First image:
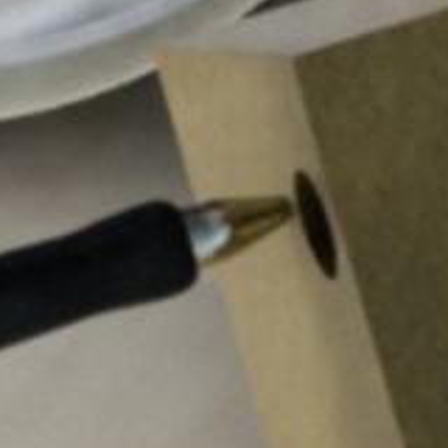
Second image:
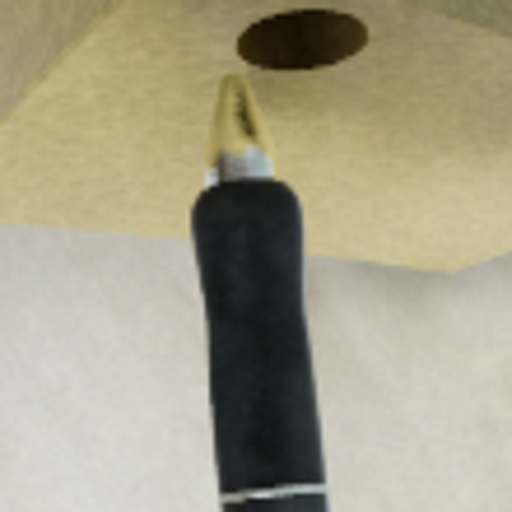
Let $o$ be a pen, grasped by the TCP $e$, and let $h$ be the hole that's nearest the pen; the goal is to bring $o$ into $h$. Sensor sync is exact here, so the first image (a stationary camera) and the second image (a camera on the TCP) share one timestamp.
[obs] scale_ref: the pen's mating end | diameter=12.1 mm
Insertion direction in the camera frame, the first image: [0.93, -0.29, 0.20]
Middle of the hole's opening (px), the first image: (315, 224)
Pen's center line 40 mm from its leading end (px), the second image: (267, 432)
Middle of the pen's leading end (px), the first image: (290, 206)
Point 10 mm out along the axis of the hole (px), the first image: (238, 249)

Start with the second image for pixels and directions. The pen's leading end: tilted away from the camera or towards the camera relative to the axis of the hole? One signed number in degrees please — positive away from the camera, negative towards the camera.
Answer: -1

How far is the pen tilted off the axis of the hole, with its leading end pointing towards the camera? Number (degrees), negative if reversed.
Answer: +1
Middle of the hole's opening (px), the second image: (302, 41)

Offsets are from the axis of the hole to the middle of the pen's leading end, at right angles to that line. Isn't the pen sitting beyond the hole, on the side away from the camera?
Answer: Yes

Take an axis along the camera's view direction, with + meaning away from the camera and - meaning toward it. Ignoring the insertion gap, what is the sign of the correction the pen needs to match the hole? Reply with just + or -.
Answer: -
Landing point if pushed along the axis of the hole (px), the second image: (233, 76)
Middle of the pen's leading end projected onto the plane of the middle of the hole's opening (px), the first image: (291, 206)

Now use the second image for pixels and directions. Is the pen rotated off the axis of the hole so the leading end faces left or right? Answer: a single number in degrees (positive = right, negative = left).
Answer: 0
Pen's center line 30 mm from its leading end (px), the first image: (60, 282)
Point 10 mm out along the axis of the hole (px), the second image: (312, 126)

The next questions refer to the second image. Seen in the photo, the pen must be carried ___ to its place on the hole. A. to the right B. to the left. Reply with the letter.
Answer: A
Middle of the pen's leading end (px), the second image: (233, 77)
